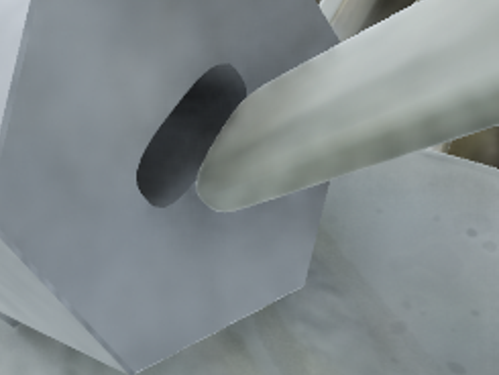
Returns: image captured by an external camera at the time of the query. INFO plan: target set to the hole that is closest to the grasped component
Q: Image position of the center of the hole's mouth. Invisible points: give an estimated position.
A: (192, 134)
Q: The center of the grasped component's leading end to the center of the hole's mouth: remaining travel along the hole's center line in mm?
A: 7.5 mm
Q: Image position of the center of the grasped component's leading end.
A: (228, 154)
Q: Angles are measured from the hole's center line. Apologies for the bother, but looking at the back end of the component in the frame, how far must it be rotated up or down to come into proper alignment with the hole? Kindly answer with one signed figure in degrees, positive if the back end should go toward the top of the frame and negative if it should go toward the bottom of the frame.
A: -21.3°
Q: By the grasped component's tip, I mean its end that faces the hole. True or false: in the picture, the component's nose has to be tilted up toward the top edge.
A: True
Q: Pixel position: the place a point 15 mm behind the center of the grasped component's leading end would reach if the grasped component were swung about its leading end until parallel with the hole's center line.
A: (369, 164)
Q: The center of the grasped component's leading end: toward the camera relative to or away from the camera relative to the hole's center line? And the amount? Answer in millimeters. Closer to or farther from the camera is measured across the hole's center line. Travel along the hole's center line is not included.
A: Toward, 2.5 mm
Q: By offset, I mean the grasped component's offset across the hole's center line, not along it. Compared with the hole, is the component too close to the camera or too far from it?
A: Too close
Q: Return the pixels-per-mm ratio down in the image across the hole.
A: 7.9
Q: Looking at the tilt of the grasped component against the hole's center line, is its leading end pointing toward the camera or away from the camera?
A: Away
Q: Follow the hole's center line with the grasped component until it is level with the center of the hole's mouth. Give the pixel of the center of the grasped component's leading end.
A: (176, 151)
